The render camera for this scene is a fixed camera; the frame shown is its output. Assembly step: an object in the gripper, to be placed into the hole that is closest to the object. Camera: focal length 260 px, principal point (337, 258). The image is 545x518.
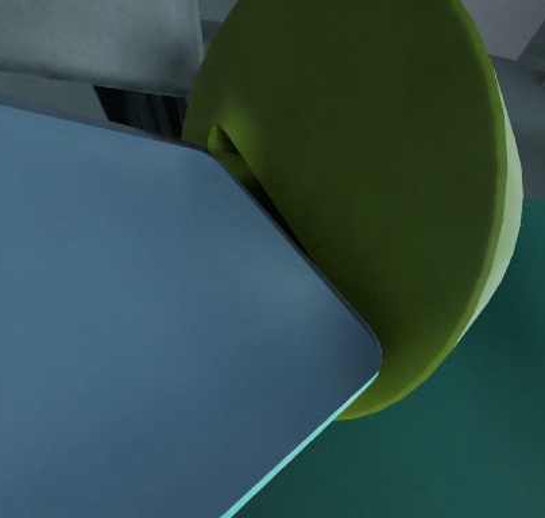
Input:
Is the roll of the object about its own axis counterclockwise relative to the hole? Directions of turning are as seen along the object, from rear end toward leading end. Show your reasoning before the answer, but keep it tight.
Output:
Across its leading end, its midline runs from (270, 245) to (280, 222)
Matched to the hole, that would run from (269, 243) to (281, 224)
So it's rolled about 8° counterclockwise
So: Yes
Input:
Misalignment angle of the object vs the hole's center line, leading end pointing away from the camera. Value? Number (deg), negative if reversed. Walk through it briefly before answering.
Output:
Leading end at (275, 234)
30 mm back along its center line: (117, 238)
If it were straight, that would be at (116, 236)
The difference has a component of 0.9 px closer to the camera
At about 1.86 px/mm, that's 0.9 / 1.86 = 0.5 mm
Its rear end leans asin(0.5 / 30) = 1° that way, so its leading end points farther from the camera
So: 1
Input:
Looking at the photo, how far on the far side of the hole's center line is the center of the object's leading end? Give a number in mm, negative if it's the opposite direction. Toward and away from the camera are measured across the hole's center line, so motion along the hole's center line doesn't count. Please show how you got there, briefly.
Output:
Leading end at (275, 234), hole at (260, 208)
Gap along the axis ≈ 7.7 mm
Pushed straight in, it lands at (298, 234)
Its miss has a component of 37.9 px closer to the camera
Scale that way ≈ 2.3 px/mm
Offset = 37.9 / 2.3 = 16.5 mm
So: -16.5
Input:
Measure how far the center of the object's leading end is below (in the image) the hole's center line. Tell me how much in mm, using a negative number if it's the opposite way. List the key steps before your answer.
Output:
Leading end at (275, 234), hole at (260, 208)
Gap along the axis ≈ 7.7 mm
Pushed straight in, it lands at (298, 234)
Its miss has a component of 23.7 px down in the image
Scale that way ≈ 3.57 px/mm
Offset = 23.7 / 3.57 = 6.6 mm
So: 6.6
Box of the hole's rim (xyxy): [208, 122, 338, 325]
